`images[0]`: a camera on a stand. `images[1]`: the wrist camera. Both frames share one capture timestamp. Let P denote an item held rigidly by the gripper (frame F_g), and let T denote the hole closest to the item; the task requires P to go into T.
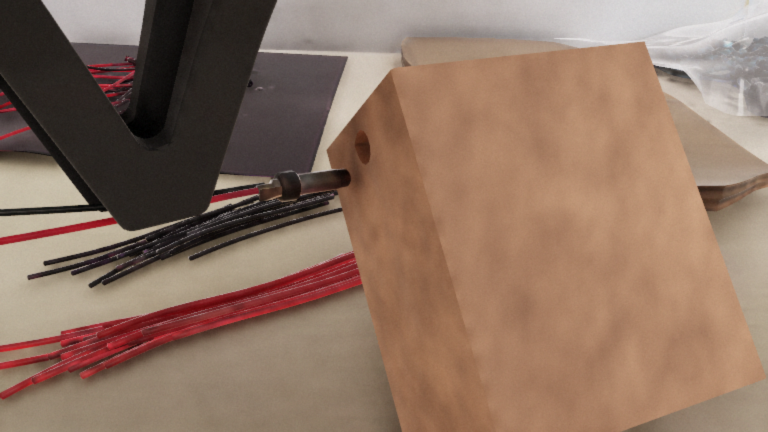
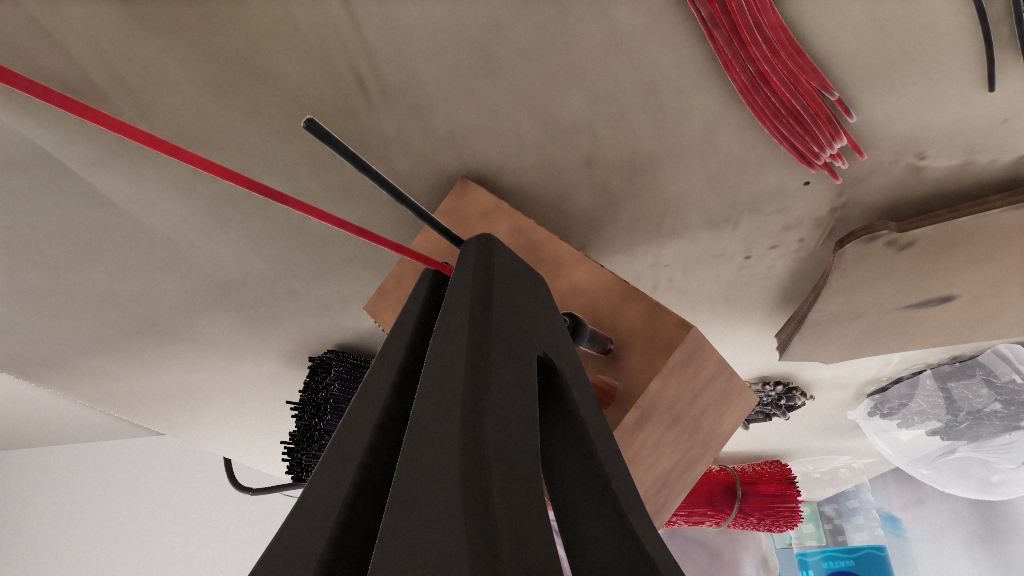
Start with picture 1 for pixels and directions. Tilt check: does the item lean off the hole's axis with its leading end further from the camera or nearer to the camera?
Further
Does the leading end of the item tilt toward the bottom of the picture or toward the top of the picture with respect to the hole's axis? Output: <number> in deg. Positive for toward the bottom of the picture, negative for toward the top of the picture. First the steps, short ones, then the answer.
Leading end at (348, 177)
50 mm back along its center line: (78, 217)
If it were straight, that would be at (76, 222)
The difference has a component of 4.8 px toward the top of the picture
At about 6.03 px/mm, that's 4.8 / 6.03 = 0.8 mm
Its rear end leans asin(0.8 / 50) = 1° that way, so its leading end points toward the bottom of the picture
Answer: +1
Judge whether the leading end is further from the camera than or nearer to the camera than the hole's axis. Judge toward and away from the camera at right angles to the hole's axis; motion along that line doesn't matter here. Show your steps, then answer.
Picture 1: leading end at (348, 177), hole at (362, 146)
Picture 2: leading end at (606, 347), hole at (599, 392)
Let g be the gap along the axis, d the offset away from picture 1's camera, and s the offset downward in picture 1
s ≈ 5.3 mm
In picture 1 it looks 3.6 mm out along the axis: 0.92 g + 0.39 d - 0.01 s = 3.6
In picture 2 it looks -7.5 mm across the axis (down is positive): -0.91 d - 0.42 s = -7.5
Solving: g = 1.5 mm, d = 5.8 mm
Answer: Further
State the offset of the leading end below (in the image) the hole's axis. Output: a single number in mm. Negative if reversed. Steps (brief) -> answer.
Leading end at (348, 177), hole at (362, 146)
Gap along the axis ≈ 1.5 mm
Pushed straight in, it lands at (355, 176)
Its miss has a component of 27.7 px toward the bottom of the picture
Scale that way ≈ 5.22 px/mm
Offset = 27.7 / 5.22 = 5.3 mm
Answer: +5.3
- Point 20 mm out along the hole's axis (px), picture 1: (259, 162)
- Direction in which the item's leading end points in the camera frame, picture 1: [0.86, -0.16, 0.49]
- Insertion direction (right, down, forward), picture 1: [0.90, -0.17, 0.40]
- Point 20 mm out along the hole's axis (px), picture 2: (547, 361)
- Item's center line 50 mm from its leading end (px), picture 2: (413, 253)
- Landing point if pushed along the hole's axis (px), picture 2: (610, 349)
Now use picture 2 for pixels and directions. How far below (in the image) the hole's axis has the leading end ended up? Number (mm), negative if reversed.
-7.5
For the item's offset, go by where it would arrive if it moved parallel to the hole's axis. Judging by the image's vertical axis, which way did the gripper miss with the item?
Up
